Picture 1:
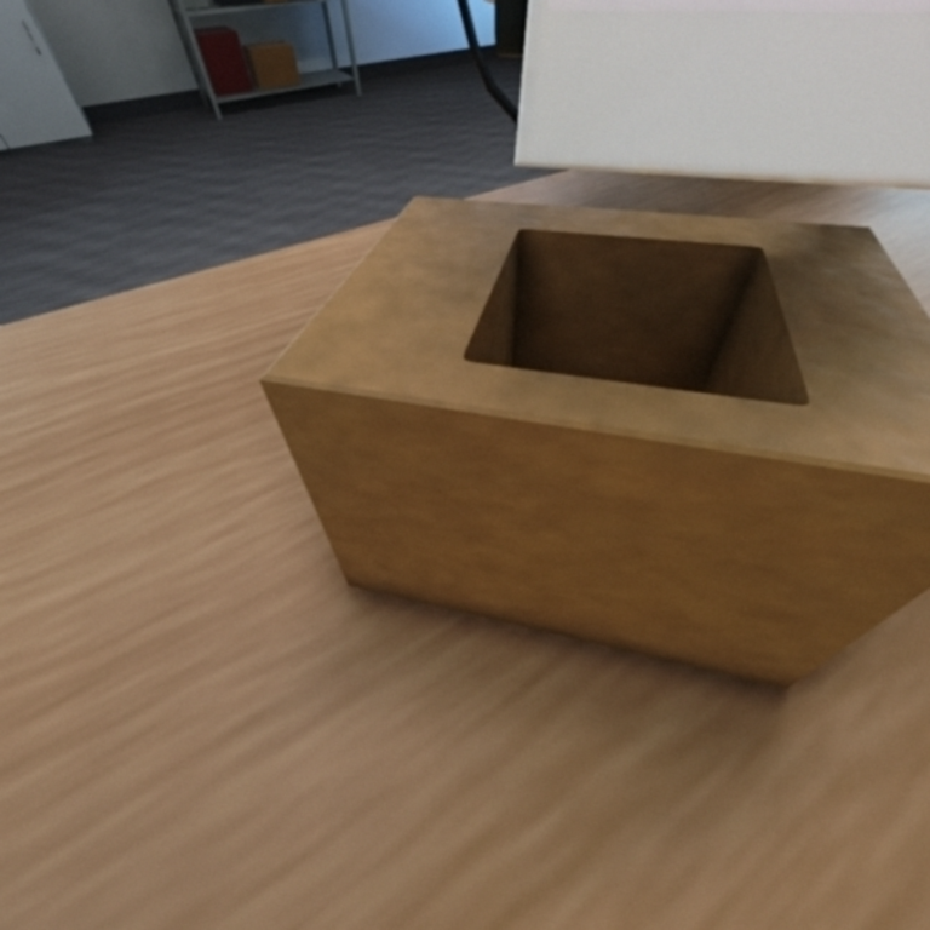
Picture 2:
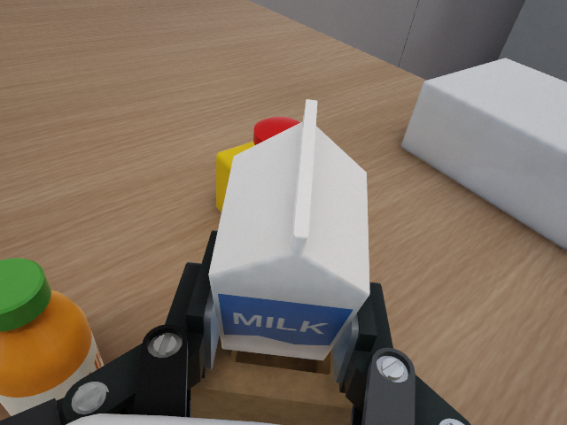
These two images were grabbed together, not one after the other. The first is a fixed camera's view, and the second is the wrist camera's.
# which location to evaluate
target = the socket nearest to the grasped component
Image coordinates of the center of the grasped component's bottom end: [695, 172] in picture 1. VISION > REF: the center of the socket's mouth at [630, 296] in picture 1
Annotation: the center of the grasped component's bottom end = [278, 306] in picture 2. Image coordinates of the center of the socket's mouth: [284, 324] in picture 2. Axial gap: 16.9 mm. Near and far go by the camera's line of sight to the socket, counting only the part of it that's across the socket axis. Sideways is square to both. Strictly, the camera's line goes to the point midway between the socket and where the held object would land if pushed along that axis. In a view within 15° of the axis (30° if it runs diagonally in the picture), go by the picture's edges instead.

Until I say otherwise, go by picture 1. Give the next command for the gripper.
Tilt the grasped component's back end 16° closer to the camera, pivoting on its bottom. Shift the grasped component 4.2 mm left and 3.0 mm closer to the camera. Then slide it straight in.
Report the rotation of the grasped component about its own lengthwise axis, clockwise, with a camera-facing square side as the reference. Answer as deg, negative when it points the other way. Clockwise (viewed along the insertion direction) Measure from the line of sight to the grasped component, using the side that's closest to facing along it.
-8
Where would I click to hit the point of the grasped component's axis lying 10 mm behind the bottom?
[720, 75]
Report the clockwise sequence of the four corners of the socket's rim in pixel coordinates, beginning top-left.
[519, 228], [762, 246], [812, 407], [460, 360]
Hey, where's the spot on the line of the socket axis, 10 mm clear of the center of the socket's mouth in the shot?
[646, 231]
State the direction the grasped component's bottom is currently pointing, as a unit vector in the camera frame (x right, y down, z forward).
[-0.04, 0.84, 0.55]
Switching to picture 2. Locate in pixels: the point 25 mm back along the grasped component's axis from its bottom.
[282, 283]
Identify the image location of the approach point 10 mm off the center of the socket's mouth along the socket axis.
[286, 311]
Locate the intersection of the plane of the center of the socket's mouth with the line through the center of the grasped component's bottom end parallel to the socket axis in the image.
[274, 327]
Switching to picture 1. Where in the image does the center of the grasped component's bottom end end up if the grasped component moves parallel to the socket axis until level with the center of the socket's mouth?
[660, 291]
